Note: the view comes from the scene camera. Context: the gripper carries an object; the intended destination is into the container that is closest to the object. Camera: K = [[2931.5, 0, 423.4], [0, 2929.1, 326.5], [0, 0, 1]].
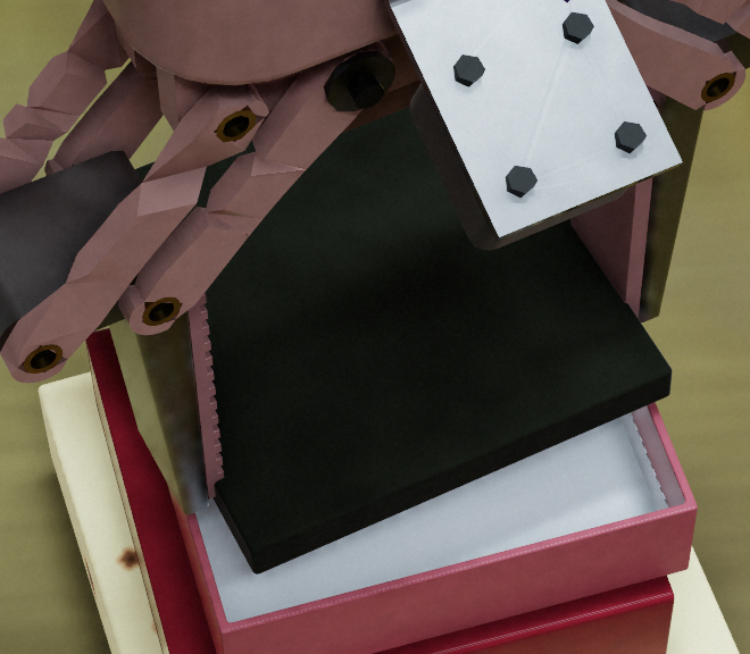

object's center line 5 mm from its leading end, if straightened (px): (360, 292)
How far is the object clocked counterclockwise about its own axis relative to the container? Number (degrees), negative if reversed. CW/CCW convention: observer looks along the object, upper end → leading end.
10.0
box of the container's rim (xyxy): [109, 125, 689, 625]
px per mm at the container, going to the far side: 4.9
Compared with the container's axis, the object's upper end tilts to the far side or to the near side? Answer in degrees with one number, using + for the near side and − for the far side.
-1.2
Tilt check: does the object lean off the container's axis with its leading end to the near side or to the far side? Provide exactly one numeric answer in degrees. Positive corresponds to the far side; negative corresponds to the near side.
-1.2
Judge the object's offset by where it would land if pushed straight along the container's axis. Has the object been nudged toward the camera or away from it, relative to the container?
Away from it
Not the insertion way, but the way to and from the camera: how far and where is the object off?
9.6 mm too far from the camera
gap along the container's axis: 2.1 mm
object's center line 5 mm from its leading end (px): (360, 291)
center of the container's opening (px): (390, 361)
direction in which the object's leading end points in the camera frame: [0.02, 0.57, 0.82]
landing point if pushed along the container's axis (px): (361, 315)
